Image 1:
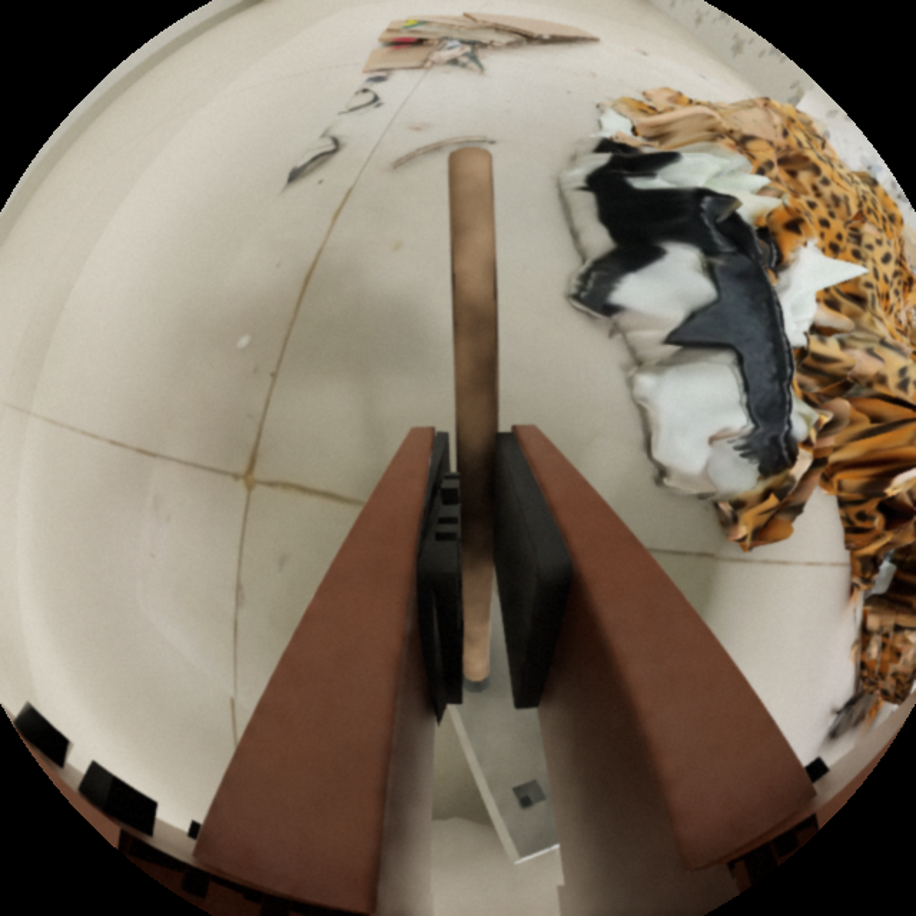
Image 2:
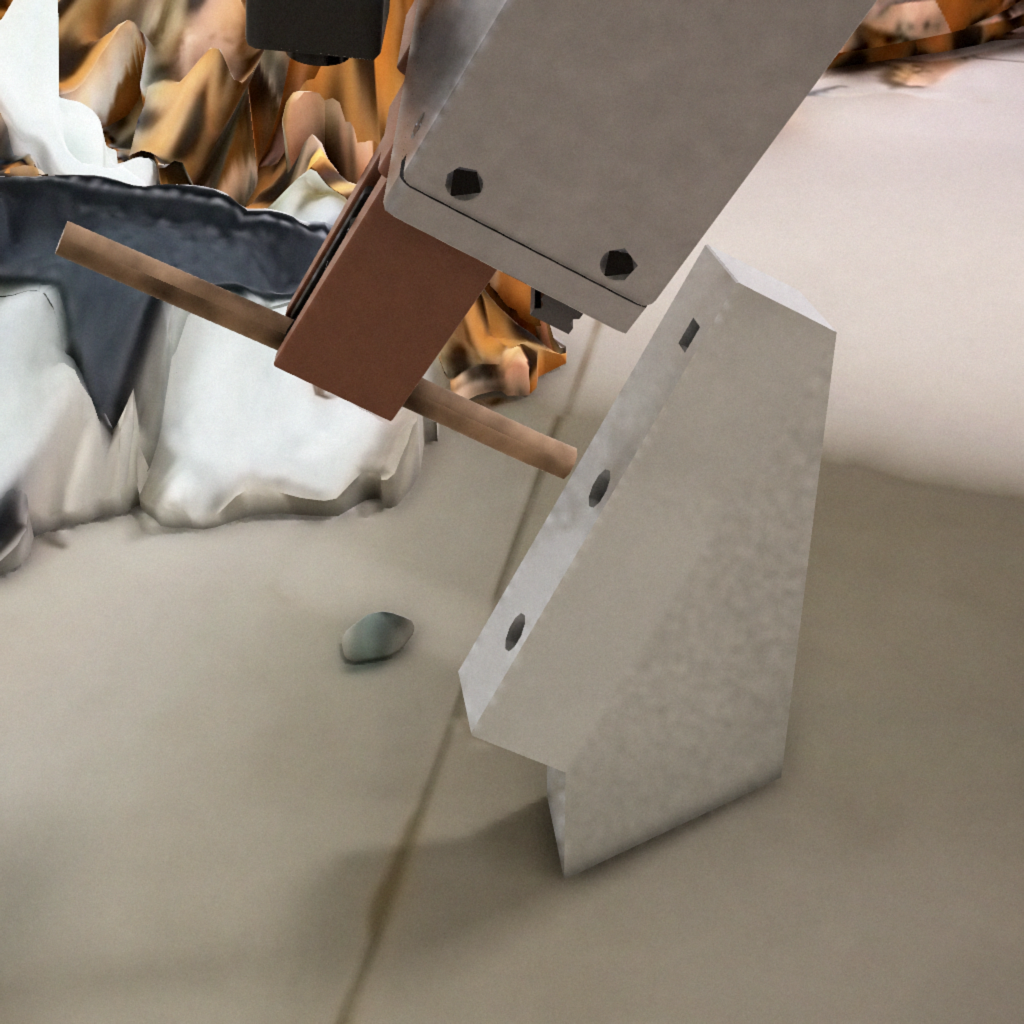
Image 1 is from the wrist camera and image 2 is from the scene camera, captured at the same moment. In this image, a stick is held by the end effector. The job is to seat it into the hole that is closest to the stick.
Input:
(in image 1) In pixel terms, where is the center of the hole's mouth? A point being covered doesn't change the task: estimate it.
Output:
(476, 680)
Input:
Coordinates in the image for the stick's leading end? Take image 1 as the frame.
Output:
(476, 670)
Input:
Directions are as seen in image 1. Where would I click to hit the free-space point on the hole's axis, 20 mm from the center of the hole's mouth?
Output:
(475, 640)
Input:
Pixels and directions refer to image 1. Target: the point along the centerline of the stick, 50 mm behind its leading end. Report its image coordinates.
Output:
(476, 515)
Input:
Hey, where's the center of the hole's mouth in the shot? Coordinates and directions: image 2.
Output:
(599, 488)
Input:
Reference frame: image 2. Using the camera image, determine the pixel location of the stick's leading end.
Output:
(569, 463)
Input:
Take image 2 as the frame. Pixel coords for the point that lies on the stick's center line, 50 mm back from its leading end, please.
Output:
(358, 370)
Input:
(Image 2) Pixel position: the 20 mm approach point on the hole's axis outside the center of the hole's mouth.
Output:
(519, 451)
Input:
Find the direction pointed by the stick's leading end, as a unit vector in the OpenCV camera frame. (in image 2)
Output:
[0.88, 0.38, 0.28]
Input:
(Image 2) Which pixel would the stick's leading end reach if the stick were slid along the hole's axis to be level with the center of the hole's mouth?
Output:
(605, 480)
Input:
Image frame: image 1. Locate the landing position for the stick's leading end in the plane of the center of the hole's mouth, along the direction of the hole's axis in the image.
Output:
(476, 687)
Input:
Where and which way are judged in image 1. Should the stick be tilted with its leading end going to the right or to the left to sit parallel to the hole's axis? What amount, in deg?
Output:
Right, 1°
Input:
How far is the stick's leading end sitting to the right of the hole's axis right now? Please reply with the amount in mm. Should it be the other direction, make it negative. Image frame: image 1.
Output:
0.1
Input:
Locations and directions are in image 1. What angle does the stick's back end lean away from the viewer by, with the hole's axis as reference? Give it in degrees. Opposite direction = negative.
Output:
1
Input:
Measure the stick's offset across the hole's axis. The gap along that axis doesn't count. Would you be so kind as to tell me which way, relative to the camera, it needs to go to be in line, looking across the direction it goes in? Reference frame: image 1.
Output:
Away from the camera
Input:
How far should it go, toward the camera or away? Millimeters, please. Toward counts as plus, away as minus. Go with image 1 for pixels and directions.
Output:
-2.6 mm
